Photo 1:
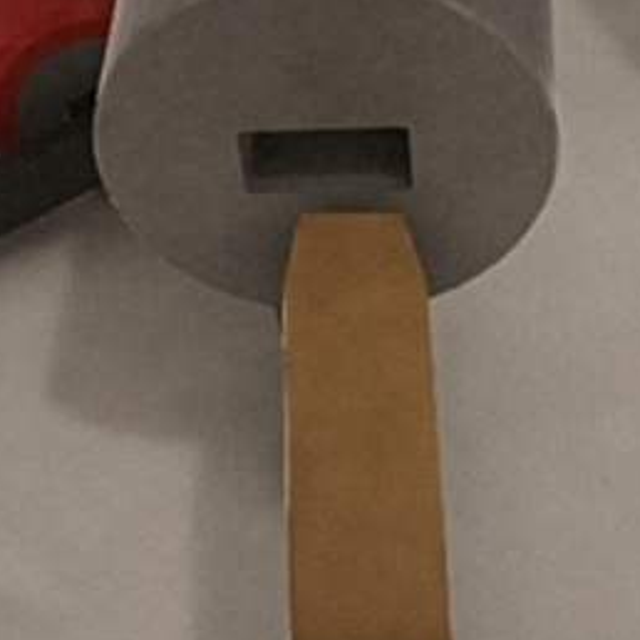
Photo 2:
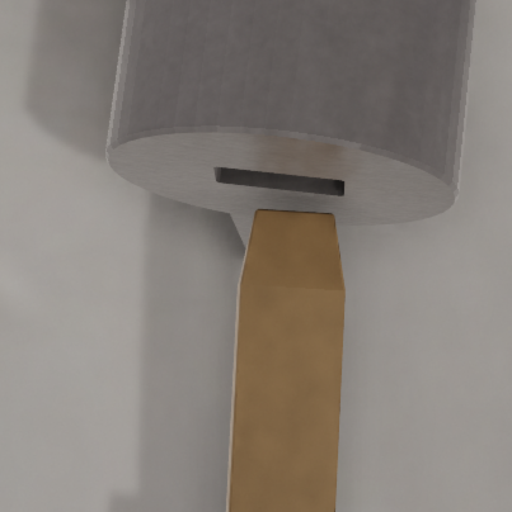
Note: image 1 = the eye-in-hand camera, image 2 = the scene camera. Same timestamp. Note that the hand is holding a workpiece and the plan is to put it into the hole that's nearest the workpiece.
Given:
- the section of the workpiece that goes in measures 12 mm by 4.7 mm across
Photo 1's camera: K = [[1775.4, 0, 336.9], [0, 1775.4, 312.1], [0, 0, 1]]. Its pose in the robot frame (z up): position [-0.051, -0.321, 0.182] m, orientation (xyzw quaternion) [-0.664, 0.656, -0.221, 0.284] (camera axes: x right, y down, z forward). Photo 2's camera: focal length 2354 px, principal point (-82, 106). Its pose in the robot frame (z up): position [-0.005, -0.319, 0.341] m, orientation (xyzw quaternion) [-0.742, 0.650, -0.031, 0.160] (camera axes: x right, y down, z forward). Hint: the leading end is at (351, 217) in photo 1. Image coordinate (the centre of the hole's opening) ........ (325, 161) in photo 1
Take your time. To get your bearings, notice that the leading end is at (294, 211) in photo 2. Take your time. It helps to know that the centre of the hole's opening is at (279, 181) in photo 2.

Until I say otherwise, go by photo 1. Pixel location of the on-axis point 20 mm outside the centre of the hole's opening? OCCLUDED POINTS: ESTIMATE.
(313, 336)
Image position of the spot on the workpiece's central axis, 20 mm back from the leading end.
(359, 413)
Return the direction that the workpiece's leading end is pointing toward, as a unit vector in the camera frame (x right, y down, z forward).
[-0.03, -0.83, 0.56]
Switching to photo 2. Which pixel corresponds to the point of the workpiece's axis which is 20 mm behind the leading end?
(286, 384)
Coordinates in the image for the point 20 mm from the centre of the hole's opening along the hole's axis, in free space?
(259, 352)
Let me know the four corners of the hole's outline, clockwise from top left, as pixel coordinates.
(213, 166), (344, 180), (344, 196), (216, 182)
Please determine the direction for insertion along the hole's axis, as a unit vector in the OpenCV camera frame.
[0.15, -0.96, 0.25]
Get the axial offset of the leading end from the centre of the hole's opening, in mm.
2
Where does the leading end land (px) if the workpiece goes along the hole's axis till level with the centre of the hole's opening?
(296, 193)
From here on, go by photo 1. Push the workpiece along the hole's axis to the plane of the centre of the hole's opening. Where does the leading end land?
(352, 200)
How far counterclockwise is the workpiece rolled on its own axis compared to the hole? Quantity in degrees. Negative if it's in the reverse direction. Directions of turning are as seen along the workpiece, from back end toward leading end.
-6
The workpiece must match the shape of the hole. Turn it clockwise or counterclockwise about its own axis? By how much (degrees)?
6 degrees counterclockwise
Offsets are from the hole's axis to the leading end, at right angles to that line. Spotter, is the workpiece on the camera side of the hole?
No
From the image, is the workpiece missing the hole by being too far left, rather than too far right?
No
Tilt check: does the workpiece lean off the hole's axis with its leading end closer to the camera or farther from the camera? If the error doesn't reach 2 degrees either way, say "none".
closer
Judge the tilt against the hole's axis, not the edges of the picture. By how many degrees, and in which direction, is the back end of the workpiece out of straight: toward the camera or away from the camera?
7°, away from the camera
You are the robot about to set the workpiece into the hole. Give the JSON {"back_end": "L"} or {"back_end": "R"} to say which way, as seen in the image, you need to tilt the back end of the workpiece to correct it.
{"back_end": "L"}
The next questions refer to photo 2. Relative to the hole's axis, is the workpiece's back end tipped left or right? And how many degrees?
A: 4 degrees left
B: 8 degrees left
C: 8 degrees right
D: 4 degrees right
D
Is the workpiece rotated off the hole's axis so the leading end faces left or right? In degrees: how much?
4 degrees left
